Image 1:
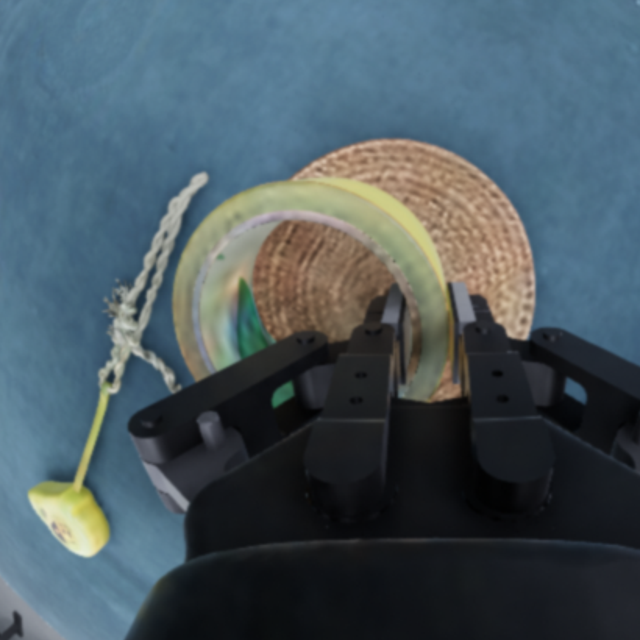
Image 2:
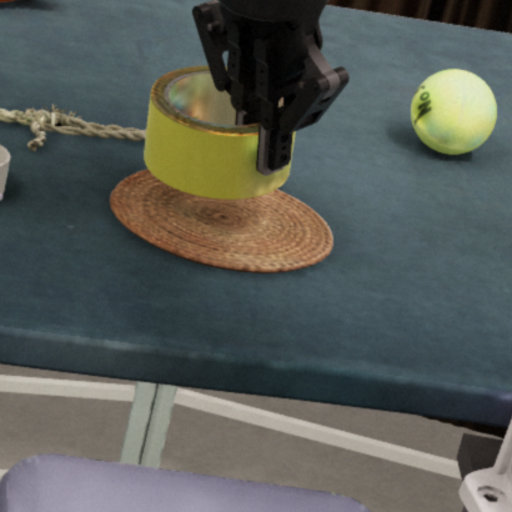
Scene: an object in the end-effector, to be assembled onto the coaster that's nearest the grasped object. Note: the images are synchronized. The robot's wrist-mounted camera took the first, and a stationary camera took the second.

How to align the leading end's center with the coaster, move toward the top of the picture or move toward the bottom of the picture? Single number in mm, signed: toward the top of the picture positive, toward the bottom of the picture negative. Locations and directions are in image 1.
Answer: -3.6
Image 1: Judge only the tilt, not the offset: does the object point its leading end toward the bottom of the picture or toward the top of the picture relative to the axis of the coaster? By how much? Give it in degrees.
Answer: Up, 8°
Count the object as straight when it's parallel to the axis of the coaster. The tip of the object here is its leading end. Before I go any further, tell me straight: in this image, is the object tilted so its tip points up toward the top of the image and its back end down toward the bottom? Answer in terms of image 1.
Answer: Yes
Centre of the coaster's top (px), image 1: (383, 291)
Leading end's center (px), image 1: (331, 292)
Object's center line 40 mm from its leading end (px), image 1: (306, 324)
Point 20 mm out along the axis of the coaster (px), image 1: (378, 297)
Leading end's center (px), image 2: (216, 163)
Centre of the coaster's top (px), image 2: (221, 214)
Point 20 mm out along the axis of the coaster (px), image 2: (227, 188)
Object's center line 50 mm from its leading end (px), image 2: (224, 98)
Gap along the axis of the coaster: 29.6 mm
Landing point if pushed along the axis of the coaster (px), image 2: (207, 201)
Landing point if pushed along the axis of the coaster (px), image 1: (345, 283)
